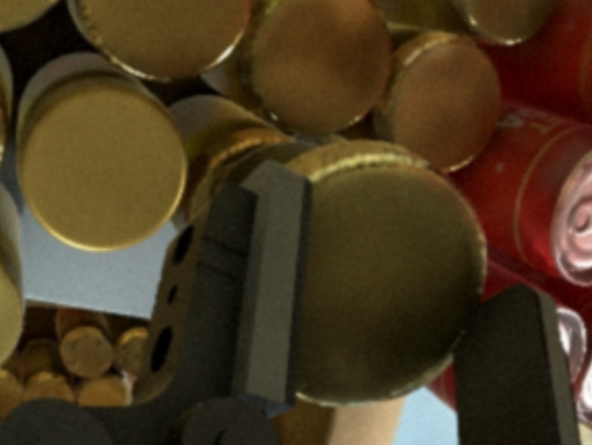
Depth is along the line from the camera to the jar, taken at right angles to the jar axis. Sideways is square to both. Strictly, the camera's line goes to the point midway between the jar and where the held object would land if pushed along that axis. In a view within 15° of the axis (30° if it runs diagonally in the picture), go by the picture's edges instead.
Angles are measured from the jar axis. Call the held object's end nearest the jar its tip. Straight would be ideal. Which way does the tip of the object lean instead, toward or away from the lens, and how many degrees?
Away from the lens, 6°

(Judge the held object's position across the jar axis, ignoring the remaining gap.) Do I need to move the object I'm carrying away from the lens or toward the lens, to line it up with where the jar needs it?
I need to move it away from the lens.

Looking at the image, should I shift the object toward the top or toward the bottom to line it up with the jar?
Shift it toward the bottom of the image.

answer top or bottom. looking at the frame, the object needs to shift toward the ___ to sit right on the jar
bottom
